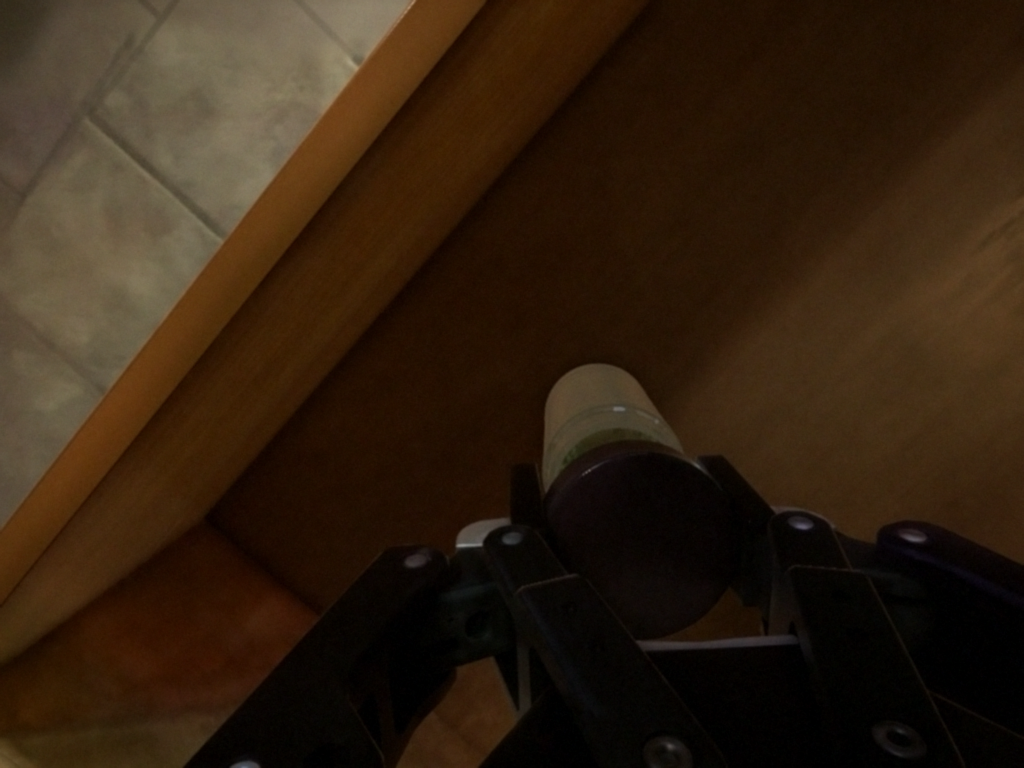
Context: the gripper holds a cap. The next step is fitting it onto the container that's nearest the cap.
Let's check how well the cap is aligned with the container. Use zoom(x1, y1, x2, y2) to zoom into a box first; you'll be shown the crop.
zoom(440, 320, 780, 660)
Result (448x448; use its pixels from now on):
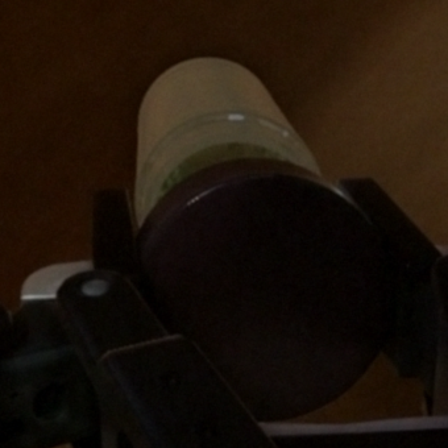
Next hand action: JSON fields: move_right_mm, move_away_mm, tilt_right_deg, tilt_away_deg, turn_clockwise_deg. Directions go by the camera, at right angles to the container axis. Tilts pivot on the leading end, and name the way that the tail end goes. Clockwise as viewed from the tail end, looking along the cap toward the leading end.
{"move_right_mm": -0.2, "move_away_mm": -2.0, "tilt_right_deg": -5, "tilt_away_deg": 1, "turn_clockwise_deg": 0}
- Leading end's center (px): [250, 275]
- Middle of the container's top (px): [234, 222]
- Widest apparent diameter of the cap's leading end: 245 px
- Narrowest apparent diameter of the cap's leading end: 230 px
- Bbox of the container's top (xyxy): [141, 131, 329, 309]
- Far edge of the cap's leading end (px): [280, 384]
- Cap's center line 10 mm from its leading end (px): [262, 298]
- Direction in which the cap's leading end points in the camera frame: [-0.02, -0.15, 0.99]
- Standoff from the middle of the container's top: 22 mm
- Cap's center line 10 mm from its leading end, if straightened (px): [256, 300]
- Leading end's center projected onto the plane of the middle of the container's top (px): [237, 231]
